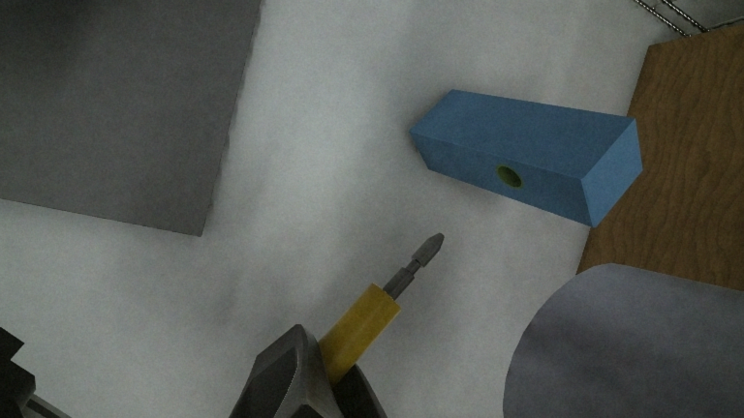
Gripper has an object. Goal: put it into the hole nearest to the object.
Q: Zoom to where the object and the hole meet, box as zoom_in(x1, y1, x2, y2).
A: zoom_in(380, 110, 560, 290)
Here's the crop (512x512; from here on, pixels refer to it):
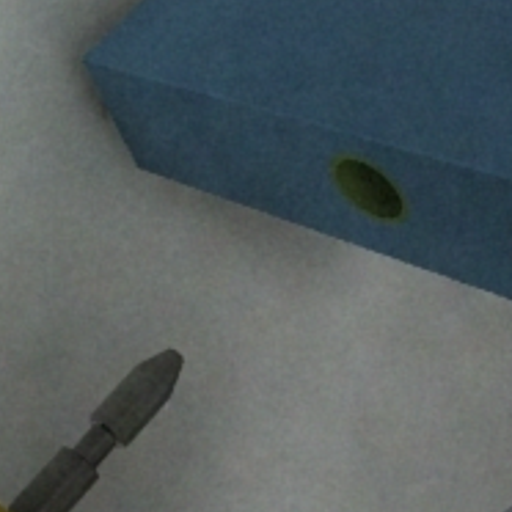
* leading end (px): [177, 353]
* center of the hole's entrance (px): [368, 189]
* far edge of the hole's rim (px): [355, 202]
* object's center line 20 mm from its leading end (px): [72, 471]
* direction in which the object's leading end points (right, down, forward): [0.67, -0.71, 0.21]
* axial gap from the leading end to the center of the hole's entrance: 31 mm
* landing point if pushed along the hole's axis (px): [332, 187]
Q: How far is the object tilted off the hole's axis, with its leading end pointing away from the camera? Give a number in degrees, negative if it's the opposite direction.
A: -3
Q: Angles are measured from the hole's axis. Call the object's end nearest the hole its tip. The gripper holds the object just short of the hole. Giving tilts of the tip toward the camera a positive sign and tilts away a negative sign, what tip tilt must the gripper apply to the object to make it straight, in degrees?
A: -3°
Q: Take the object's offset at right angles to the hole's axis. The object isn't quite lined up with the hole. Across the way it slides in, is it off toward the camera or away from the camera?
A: away
